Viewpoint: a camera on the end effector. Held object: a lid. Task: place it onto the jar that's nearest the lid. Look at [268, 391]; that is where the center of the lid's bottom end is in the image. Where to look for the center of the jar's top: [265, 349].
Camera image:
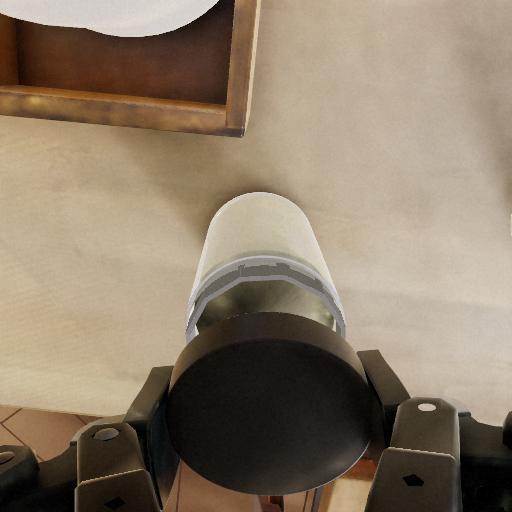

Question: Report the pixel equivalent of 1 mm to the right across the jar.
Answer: 3.5
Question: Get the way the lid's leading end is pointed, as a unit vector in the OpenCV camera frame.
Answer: [-0.02, -0.43, 0.90]
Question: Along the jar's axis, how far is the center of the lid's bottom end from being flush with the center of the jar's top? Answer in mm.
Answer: 10.9 mm
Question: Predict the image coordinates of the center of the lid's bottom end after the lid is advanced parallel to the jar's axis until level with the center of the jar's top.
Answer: [267, 368]
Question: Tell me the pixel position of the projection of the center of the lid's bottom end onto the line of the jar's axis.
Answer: [266, 370]
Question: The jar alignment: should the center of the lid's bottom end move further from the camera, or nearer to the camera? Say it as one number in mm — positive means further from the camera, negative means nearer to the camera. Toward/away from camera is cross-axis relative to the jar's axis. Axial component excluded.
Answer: -6.5
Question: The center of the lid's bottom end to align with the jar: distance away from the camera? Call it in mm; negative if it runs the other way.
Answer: -6.5
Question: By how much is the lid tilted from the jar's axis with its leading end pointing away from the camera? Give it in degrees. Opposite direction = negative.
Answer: -5
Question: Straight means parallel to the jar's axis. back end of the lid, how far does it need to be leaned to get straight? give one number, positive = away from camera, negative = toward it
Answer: -5°
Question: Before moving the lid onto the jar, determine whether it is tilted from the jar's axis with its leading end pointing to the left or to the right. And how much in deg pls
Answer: 1° left
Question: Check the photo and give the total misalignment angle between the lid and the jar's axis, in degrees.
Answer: 5
